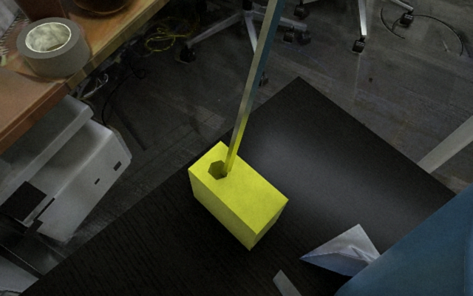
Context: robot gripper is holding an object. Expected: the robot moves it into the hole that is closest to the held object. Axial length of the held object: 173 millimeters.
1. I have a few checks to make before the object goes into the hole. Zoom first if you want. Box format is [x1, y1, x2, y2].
[180, 120, 280, 220]
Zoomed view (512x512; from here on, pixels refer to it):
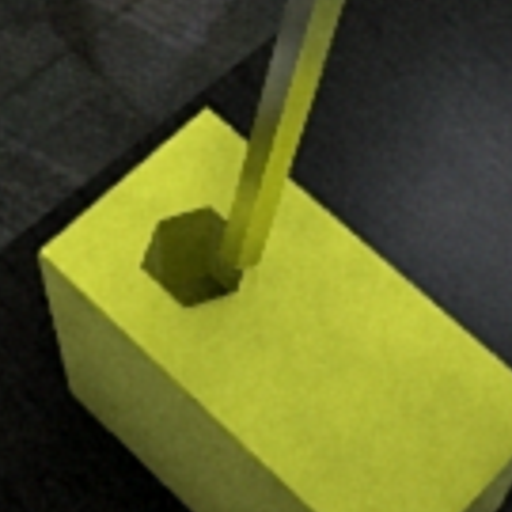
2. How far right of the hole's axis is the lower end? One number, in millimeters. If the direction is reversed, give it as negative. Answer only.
+4.2
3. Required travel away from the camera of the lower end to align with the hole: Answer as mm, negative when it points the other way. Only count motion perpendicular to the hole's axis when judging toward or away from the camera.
+0.1
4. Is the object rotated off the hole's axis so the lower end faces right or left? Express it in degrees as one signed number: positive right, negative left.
-5
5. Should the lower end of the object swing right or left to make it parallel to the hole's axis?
Right
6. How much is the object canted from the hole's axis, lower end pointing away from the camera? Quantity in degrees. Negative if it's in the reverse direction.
-5
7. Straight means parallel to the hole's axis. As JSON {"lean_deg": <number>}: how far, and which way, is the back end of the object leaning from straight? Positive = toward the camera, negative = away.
{"lean_deg": -5}
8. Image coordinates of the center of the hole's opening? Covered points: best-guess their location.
(197, 256)
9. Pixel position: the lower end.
(240, 253)
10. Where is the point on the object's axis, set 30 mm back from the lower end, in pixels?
(280, 66)
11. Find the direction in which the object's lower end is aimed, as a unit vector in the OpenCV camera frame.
[-0.13, 0.56, 0.82]
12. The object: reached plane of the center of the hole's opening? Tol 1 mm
Yes
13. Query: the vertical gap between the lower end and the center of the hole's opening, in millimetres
0.8 mm
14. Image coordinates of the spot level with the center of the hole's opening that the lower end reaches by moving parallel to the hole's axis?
(240, 257)
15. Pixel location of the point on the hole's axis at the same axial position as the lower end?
(197, 252)
